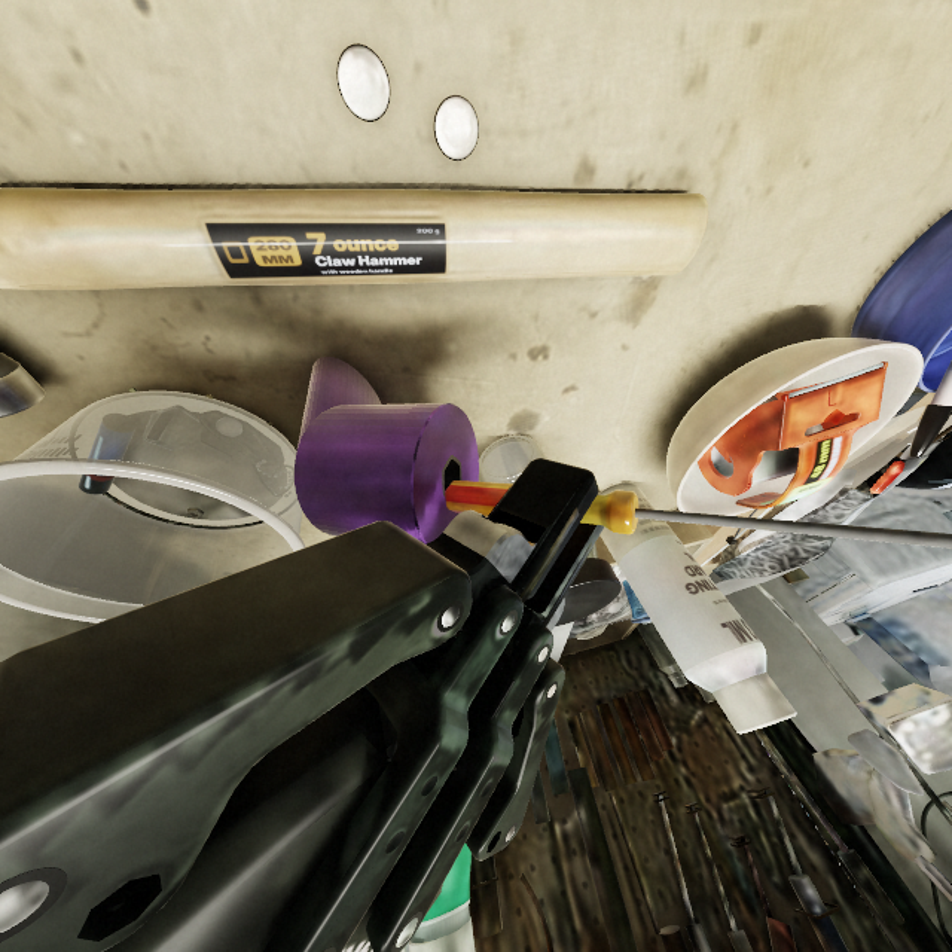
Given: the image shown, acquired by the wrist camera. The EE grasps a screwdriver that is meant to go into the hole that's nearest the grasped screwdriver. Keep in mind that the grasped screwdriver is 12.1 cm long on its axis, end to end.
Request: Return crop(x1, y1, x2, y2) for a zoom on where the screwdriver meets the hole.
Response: crop(410, 420, 560, 570)
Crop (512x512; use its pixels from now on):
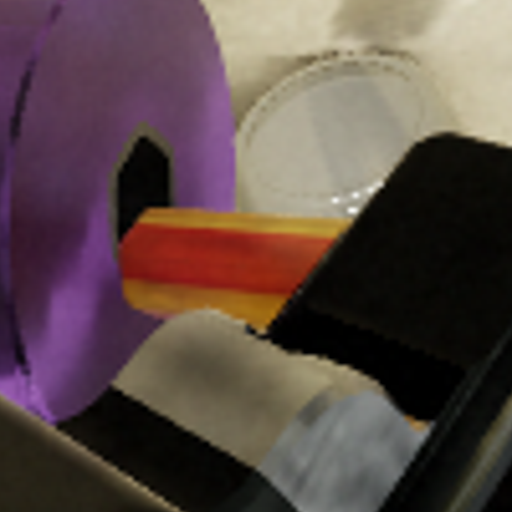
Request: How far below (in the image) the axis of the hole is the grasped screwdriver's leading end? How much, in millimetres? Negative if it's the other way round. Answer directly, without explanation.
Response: 6.5
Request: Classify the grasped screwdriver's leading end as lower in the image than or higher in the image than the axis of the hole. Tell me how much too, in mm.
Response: Lower, 6.5 mm
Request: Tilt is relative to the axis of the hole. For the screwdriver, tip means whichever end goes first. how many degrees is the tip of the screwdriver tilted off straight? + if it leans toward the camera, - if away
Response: -13.9°
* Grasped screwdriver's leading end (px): [148, 262]
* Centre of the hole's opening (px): [144, 201]
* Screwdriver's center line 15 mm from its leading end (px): [266, 273]
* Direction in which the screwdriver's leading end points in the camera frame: [-0.81, -0.04, 0.58]
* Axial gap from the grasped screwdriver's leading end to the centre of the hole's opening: 1.8 mm
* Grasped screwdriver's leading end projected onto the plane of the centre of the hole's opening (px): [132, 260]
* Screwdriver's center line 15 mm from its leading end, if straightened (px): [282, 274]
